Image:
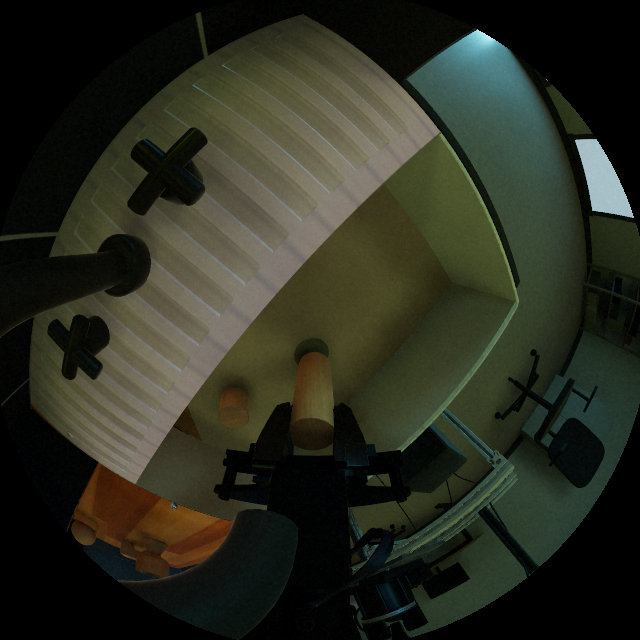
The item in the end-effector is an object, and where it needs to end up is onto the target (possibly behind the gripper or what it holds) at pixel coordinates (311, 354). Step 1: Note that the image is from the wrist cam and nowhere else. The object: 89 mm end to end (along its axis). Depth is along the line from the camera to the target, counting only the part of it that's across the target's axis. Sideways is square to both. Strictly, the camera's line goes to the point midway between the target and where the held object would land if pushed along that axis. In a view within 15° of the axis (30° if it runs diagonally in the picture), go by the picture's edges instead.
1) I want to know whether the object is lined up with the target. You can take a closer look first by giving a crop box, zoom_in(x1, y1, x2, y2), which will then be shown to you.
zoom_in(250, 300, 400, 450)
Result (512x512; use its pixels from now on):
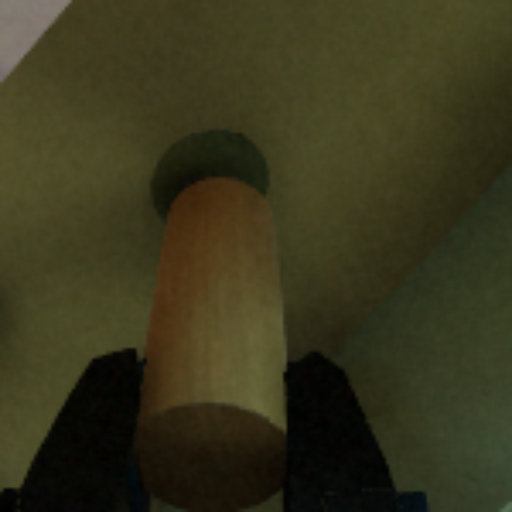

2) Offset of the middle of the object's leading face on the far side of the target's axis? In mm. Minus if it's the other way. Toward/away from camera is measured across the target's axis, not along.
6.0

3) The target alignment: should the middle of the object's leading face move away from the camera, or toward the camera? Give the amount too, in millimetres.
6.0 mm toward

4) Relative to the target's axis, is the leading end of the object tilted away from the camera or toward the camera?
Away

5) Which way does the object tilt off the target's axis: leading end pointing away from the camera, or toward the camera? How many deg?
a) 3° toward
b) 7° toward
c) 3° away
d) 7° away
d
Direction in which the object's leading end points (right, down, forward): [0.00, -0.29, 0.96]
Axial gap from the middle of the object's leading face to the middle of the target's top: 10.8 mm
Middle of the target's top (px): (211, 186)
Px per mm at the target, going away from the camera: 3.1
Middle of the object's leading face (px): (220, 225)
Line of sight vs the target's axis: 30°
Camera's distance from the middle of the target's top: 21.8 cm
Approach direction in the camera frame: [-0.26, -0.31, 0.91]
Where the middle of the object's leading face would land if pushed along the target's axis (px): (211, 206)
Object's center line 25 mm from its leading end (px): (218, 273)

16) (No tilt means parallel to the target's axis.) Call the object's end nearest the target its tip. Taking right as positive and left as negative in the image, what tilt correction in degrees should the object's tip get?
-13°

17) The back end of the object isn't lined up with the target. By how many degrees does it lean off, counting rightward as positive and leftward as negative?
-13°
